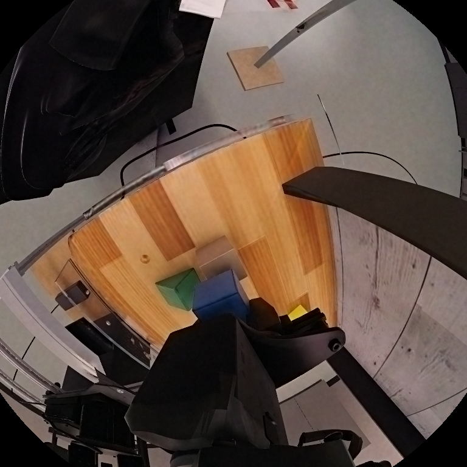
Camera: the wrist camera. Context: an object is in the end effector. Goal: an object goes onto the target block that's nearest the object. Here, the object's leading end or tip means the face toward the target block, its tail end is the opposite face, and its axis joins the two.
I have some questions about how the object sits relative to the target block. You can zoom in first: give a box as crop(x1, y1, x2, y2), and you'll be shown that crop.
crop(140, 220, 280, 360)
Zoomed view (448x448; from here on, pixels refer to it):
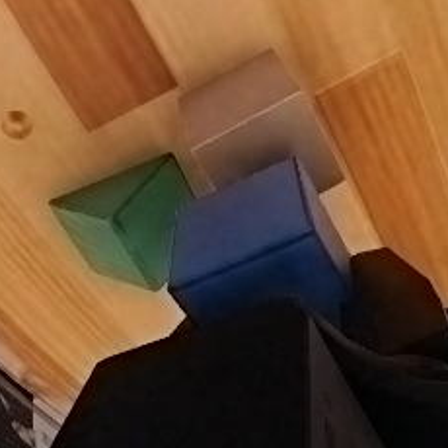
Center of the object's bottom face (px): [294, 279]
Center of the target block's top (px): [272, 167]
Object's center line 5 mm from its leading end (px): [297, 292]
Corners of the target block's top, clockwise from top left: [187, 151], [303, 88], [349, 181], [245, 237]
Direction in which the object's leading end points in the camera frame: [-0.11, -0.29, 0.95]
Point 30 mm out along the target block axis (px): [310, 244]
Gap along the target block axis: 18.3 mm
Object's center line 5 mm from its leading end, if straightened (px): [300, 293]
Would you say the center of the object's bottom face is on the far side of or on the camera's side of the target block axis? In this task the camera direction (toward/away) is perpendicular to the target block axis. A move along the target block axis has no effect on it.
Far side
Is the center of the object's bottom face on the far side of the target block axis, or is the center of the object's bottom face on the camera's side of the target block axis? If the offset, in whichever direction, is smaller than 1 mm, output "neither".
Far side
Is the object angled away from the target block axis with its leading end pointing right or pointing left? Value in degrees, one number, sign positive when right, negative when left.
8
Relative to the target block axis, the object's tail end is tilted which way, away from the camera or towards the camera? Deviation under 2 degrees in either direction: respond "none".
Towards
